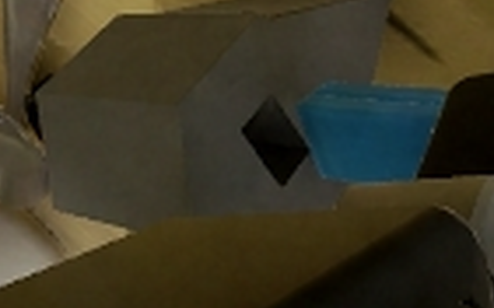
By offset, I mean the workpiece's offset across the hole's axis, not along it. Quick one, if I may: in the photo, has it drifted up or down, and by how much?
Up, 2.7 mm
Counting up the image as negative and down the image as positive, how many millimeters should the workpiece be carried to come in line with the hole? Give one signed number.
+2.7 mm
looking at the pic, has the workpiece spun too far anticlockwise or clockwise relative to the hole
clockwise
